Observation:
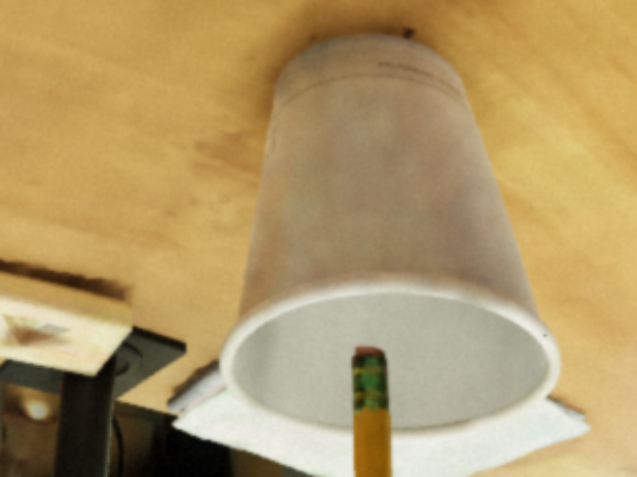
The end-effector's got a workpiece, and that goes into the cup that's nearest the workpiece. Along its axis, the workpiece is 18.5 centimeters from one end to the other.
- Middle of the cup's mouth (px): [390, 377]
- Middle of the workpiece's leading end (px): [369, 347]
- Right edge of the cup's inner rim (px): [547, 381]
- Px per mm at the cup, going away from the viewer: 1.7
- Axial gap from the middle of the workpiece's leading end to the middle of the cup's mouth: 0 mm
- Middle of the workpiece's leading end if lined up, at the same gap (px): [390, 378]
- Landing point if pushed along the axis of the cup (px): [369, 347]
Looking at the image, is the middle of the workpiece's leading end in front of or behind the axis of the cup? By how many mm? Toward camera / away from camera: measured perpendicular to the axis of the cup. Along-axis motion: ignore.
17 mm in front
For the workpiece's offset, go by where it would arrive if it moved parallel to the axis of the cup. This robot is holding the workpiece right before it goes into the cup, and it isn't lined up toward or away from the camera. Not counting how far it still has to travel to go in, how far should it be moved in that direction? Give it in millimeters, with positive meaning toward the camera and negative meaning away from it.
-17 mm
